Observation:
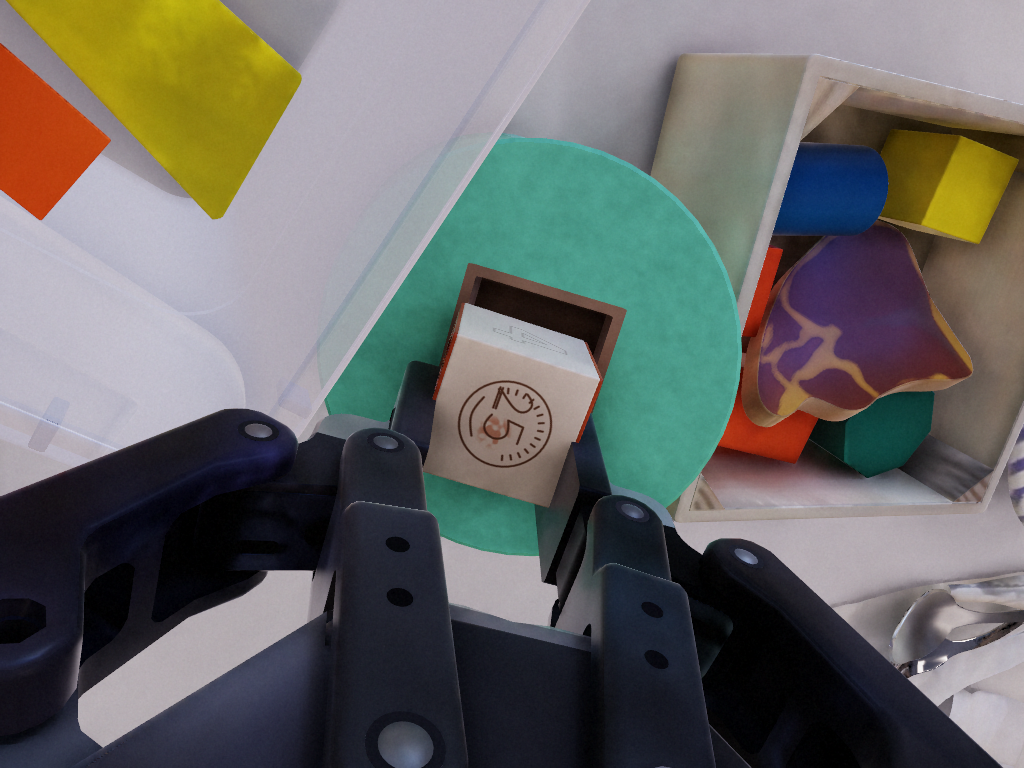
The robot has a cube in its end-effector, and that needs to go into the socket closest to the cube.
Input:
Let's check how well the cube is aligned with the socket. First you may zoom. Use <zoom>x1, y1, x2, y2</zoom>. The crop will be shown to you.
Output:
<zoom>310, 160, 660, 510</zoom>
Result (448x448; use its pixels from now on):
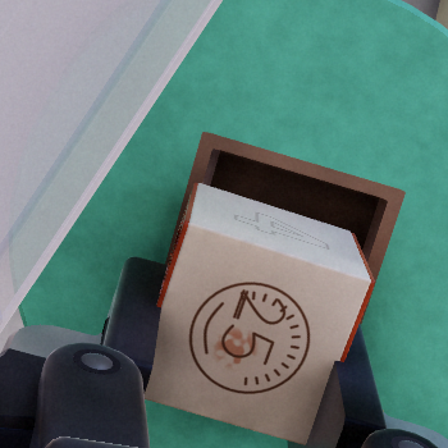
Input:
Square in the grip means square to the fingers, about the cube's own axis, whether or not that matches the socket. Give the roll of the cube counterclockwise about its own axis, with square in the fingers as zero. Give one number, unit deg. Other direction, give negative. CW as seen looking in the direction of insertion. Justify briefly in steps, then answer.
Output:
Across its leading end, its midline runs from x=169, y=256 to x=327, y=305
Square in the fingers, that would run from x=168, y=257 to x=327, y=303
So it's rolled about 1° clockwise
Answer: -1
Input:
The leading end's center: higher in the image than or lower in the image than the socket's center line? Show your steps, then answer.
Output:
Leading end at x=249, y=280, socket at x=274, y=256
Gap along the axis ≈ 2.4 mm
Pushed straight in, it lands at x=250, y=277
Its miss has a component of 21.6 px toward the bottom of the picture
Scale that way ≈ 5.46 px/mm
Offset = 21.6 / 5.46 = 4.0 mm
Answer: Lower
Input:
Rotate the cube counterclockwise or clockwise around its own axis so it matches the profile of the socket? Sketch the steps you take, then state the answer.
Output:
Across its leading end, its midline runs from x=169, y=256 to x=327, y=305
Matched to the socket, that would run from x=168, y=259 to x=328, y=302
So it's rolled about 3° clockwise
Answer: Counterclockwise
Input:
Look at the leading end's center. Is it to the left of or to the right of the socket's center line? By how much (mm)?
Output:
4.4 mm left
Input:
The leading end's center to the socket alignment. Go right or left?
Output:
Right
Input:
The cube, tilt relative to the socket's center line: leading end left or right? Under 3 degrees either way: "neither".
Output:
Left
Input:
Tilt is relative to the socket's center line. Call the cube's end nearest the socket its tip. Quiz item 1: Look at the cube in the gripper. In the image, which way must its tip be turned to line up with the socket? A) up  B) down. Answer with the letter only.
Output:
B
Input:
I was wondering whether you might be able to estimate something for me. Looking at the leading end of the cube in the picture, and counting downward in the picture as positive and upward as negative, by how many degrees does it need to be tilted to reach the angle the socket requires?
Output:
+5°
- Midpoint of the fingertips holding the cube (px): x=229, y=340
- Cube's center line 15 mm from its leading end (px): x=250, y=308
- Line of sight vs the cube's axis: 17 degrees
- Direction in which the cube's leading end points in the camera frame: [-0.03, -0.30, 0.95]
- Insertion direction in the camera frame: [0.07, -0.23, 0.97]
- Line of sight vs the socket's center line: 12 degrees
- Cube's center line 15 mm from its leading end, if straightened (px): x=241, y=301
